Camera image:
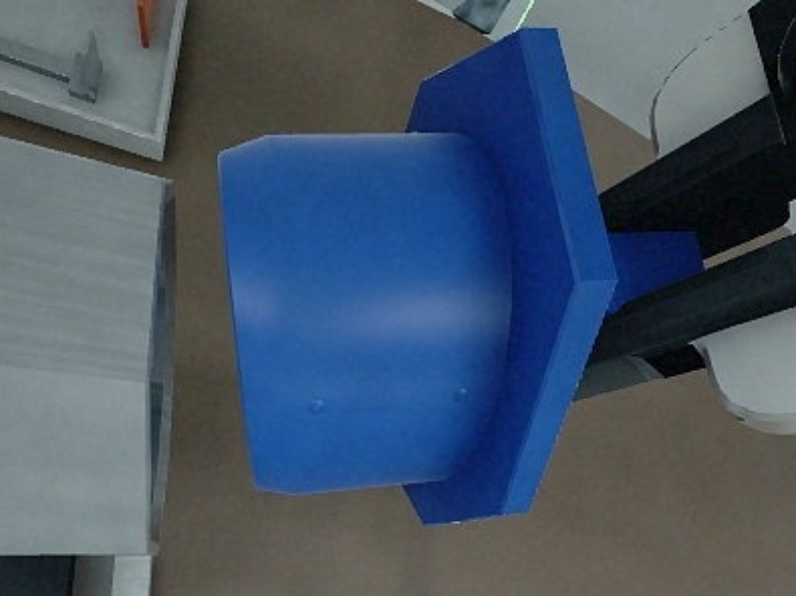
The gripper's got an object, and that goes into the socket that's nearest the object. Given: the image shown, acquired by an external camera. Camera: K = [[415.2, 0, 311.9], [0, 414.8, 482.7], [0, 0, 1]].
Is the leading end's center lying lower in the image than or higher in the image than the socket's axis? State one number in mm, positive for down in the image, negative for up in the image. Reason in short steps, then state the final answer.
Leading end at (240,341), socket at (165,384)
Gap along the axis ≈ 11.0 mm
Pushed straight in, it lands at (164,330)
Its miss has a component of 53.3 px up in the image
Scale that way ≈ 6.51 px/mm
Offset = 53.3 / 6.51 = 8.2 mm
=> -8.2
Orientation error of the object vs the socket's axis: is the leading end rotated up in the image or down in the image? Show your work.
Leading end at (240,341)
50 mm back along its center line: (543,323)
If it were straight, that would be at (506,383)
The difference has a component of 59.9 px up in the image
At about 6.0 px/mm, that's 59.9 / 6.0 = 10.0 mm
Its rear end leans asin(10.0 / 50) = 12° that way, so its leading end points down in the image
=> down
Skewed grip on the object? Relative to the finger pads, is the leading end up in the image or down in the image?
down
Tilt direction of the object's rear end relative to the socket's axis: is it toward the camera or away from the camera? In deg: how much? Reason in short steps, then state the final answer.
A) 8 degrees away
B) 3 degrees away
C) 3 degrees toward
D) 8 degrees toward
Leading end at (240,341)
50 mm back along its center line: (543,323)
If it were straight, that would be at (506,383)
The difference has a component of 28.5 px toward the camera
At about 4.17 px/mm, that's 28.5 / 4.17 = 6.8 mm
Its rear end leans asin(6.8 / 50) = 8° that way, so its leading end points away from the camera
=> D
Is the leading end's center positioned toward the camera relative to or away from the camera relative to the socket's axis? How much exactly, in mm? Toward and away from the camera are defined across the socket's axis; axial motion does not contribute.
Hard to tell from this view: somewhere between 26.0 mm toward and 7.0 mm toward. A closer look or another angle would help.
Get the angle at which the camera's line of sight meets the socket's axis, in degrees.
87 degrees
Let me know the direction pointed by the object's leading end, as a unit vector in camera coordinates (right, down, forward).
[-0.99, 0.10, -0.11]
